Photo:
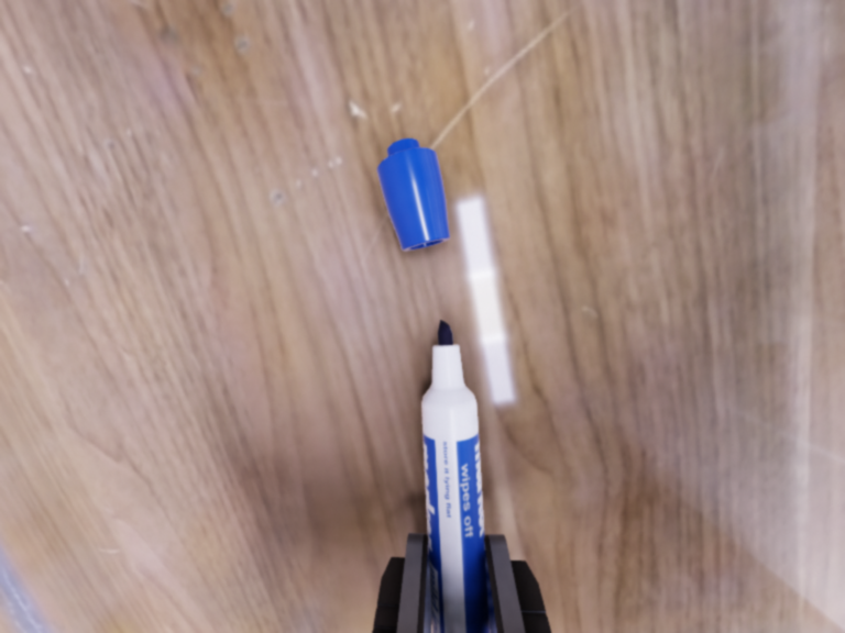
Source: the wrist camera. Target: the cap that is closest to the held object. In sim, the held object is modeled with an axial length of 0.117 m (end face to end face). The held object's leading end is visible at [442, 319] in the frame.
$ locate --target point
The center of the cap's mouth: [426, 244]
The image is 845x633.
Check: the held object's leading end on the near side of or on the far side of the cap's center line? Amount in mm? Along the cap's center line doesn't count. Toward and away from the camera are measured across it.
Can't tell exactly from this view: somewhere between 5 mm to the near side and 9 mm to the far side. A closer look or another angle would help.
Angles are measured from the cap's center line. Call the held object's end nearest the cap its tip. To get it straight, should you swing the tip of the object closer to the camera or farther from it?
closer
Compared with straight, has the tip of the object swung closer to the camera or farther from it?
farther
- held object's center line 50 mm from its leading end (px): [450, 471]
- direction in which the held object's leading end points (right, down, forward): [-0.05, -1.00, 0.05]
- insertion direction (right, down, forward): [-0.24, -0.96, -0.16]
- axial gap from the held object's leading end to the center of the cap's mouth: 25 mm
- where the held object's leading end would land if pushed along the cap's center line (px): [425, 246]
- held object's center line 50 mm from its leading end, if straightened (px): [473, 448]
